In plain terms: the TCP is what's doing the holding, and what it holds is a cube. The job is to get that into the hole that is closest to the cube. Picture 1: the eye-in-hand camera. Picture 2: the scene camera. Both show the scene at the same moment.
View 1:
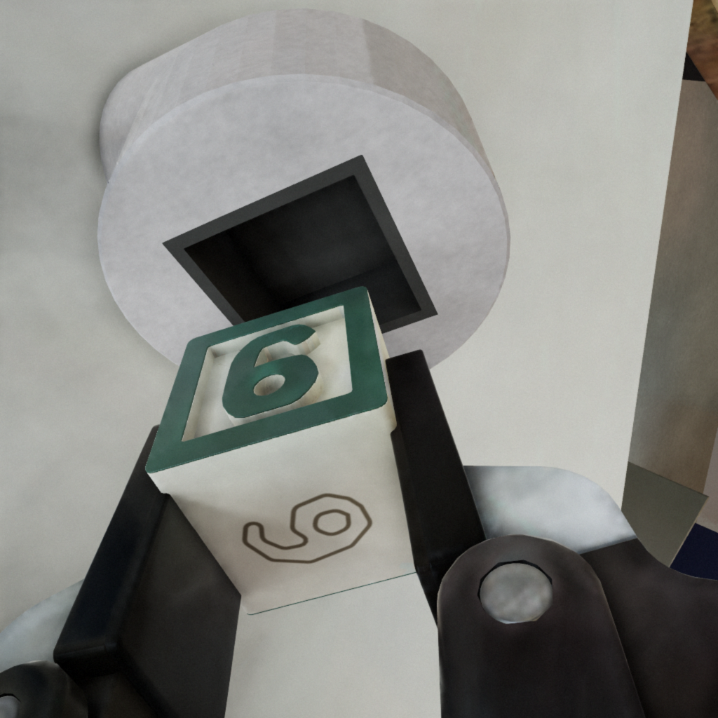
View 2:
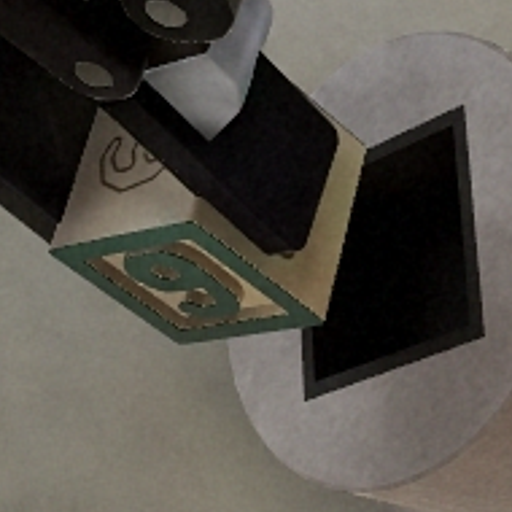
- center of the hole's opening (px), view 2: (383, 254)
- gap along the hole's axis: 22 mm
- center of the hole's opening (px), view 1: (310, 281)
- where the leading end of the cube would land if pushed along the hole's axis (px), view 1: (307, 299)
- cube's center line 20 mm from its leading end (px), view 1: (308, 468)
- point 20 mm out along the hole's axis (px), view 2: (293, 223)

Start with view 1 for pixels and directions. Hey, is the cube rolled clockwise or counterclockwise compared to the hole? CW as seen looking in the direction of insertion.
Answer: clockwise
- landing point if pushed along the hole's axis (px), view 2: (372, 281)

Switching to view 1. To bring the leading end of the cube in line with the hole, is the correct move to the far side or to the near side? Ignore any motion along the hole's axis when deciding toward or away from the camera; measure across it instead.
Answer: near side

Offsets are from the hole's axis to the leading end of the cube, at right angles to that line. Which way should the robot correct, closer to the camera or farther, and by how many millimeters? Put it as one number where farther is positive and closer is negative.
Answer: -4 mm
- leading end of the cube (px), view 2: (273, 247)

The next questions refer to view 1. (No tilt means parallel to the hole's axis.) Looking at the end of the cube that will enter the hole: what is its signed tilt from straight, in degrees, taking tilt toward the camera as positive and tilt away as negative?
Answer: -15.0°
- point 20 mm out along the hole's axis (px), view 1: (310, 360)
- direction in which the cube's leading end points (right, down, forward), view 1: [-0.08, -0.55, 0.83]
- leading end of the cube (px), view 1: (307, 385)
